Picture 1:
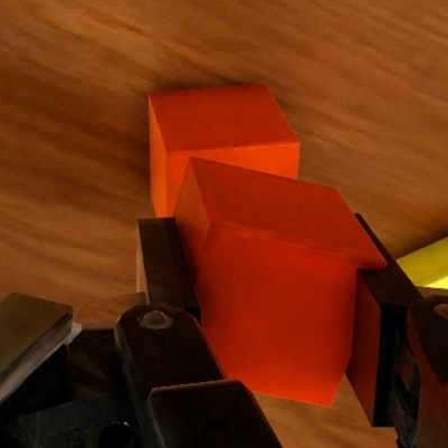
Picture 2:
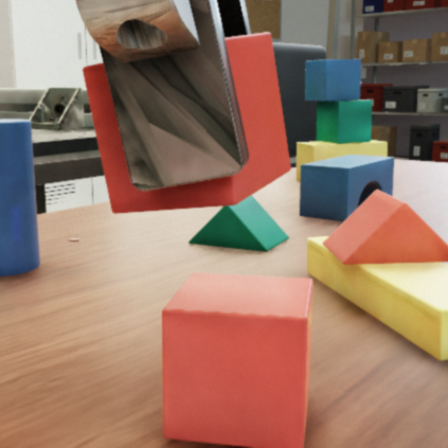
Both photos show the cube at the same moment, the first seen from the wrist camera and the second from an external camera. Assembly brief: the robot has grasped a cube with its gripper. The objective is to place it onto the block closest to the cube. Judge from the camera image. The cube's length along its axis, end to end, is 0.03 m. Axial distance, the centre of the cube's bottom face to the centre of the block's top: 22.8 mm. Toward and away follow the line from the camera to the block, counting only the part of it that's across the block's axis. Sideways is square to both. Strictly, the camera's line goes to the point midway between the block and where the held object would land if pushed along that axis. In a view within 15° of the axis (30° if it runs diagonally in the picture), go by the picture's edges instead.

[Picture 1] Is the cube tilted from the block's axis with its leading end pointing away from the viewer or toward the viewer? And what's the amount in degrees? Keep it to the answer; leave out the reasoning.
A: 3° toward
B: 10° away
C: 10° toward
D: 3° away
B
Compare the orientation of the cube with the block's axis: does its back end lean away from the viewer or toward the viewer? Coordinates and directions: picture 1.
Toward
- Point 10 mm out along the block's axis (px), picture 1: (242, 231)
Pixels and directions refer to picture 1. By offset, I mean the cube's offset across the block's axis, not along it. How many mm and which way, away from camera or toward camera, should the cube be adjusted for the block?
8.2 mm away from the camera.
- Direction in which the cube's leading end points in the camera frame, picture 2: [0.19, 0.96, 0.21]
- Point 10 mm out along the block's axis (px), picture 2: (242, 248)
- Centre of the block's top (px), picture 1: (232, 205)
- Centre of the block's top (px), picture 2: (242, 292)
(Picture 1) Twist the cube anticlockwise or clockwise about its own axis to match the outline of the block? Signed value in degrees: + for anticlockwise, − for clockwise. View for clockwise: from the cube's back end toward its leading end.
+17
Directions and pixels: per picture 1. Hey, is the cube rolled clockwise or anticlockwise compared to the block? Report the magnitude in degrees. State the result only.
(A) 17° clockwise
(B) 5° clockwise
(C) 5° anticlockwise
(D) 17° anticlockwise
A
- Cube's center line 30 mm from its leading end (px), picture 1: (273, 318)
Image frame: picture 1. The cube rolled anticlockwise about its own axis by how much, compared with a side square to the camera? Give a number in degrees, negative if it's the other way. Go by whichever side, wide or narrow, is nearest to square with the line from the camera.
-35
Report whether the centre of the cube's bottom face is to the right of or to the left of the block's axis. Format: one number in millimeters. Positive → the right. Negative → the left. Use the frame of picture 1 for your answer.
-0.5
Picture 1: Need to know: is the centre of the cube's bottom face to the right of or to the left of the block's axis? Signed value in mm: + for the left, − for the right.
+0.5
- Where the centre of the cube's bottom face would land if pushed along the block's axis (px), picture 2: (205, 294)
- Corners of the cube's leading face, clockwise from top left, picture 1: (189, 154), (338, 187), (291, 315), (150, 285)
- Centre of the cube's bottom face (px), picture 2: (204, 192)
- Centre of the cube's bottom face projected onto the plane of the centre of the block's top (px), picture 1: (218, 177)
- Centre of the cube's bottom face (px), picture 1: (242, 237)
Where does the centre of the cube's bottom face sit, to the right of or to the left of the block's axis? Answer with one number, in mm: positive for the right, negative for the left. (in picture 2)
-8.0
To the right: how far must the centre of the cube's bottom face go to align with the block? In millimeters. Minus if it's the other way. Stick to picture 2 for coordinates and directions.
+8.0
